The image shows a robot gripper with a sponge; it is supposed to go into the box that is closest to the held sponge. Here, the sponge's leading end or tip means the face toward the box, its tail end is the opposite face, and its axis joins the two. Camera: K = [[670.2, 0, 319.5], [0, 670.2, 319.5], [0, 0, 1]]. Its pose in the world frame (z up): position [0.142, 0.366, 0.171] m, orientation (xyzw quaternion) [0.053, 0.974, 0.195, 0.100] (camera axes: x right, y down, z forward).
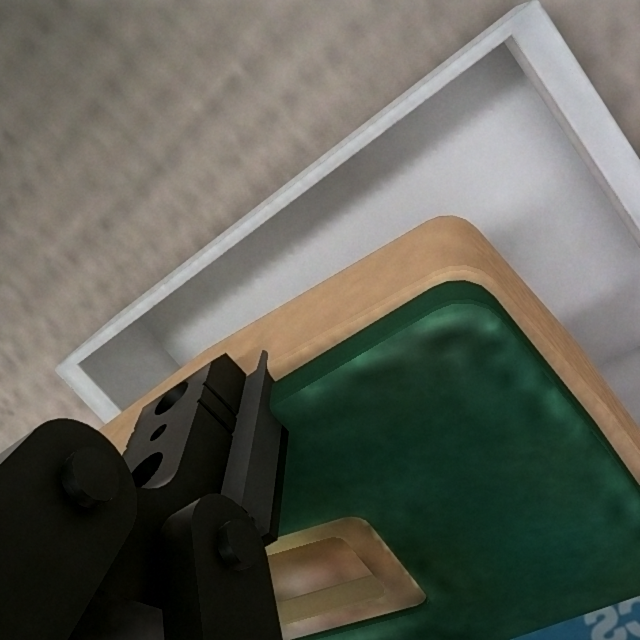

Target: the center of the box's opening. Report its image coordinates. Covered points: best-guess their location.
(377, 375)
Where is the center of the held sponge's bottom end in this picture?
(319, 464)
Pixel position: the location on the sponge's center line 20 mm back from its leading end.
(311, 540)
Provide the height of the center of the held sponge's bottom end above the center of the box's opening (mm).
21.1
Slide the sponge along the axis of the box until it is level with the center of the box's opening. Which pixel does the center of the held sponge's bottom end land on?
(335, 412)
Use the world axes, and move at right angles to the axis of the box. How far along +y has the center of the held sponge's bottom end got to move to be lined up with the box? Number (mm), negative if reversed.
-9.2
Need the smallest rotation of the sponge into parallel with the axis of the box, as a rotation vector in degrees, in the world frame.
[8, 4, 0]
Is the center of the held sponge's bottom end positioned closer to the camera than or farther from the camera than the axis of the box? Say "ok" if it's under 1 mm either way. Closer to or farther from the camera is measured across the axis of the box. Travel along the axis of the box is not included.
farther
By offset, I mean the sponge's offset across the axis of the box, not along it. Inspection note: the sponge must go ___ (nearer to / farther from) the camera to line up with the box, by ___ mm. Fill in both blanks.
Nearer to, 12.3 mm
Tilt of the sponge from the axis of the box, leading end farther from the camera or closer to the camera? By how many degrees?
6° closer
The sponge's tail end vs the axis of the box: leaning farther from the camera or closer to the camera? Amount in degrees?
6° farther
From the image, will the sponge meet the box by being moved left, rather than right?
No
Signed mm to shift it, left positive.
-7.4 mm
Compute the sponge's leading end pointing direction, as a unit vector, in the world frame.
[0.08, -0.14, -0.99]
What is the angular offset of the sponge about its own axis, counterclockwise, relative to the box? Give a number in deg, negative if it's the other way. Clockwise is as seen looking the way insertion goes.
-1
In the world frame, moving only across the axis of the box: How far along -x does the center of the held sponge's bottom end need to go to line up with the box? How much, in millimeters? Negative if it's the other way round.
11.1
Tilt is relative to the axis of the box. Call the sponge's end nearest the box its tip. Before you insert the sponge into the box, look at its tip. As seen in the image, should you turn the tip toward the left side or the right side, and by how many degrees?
The right side, 7 degrees
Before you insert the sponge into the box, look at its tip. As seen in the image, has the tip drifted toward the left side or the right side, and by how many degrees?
The left side, 7 degrees
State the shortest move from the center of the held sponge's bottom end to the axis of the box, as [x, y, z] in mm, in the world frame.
[-11.1, -9.2, 0.0]
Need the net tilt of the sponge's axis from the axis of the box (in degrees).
9
